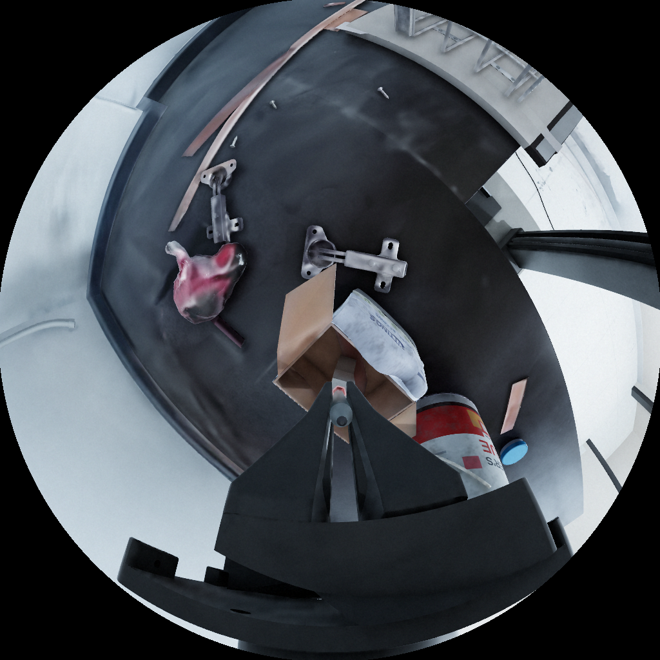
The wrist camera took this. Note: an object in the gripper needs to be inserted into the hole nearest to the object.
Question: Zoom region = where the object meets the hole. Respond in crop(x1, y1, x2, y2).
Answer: crop(280, 360, 380, 460)
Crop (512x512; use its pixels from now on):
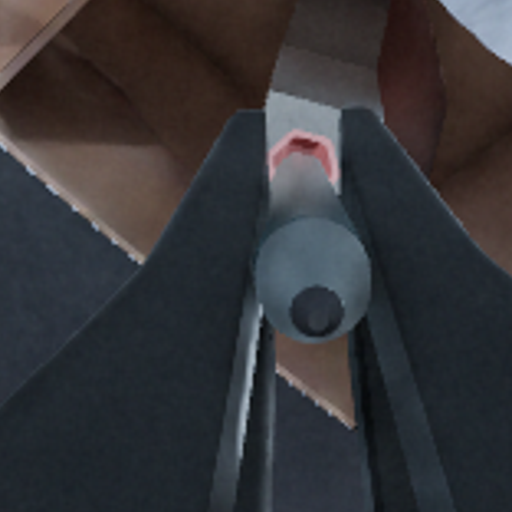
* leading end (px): (299, 177)
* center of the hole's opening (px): (302, 166)
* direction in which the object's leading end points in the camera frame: [0.03, 0.22, 0.98]
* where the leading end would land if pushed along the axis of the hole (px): (302, 153)
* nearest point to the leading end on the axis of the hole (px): (299, 190)
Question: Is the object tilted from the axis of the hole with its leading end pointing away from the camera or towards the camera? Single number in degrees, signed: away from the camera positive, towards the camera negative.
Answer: 13
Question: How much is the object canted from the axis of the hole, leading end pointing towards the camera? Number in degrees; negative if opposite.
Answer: -13
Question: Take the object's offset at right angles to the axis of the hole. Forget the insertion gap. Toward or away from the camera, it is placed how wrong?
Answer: Too much toward the camera
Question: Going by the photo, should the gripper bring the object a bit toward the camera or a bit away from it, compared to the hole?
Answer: A bit away from the camera, 2.4 mm.
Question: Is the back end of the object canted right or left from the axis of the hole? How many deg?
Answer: right, 1°
